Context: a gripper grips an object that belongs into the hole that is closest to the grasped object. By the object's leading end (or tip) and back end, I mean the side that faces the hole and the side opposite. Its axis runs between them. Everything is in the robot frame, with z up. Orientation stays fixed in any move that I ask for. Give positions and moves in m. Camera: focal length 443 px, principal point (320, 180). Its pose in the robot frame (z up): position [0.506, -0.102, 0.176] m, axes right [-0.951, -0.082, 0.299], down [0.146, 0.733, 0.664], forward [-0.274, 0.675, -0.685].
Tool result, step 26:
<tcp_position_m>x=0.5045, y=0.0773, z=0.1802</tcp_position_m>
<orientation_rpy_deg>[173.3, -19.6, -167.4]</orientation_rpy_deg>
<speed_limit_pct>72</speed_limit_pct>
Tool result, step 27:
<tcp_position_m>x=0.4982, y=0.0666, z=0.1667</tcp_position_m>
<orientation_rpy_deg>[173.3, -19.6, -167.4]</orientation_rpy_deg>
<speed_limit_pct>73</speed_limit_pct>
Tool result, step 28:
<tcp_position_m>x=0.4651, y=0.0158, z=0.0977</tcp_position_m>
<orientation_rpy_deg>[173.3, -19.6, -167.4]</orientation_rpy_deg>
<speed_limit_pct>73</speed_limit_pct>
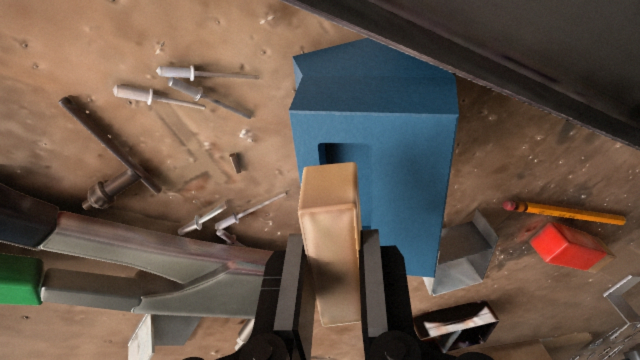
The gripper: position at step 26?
x=0.5045, y=0.0773, z=0.1802
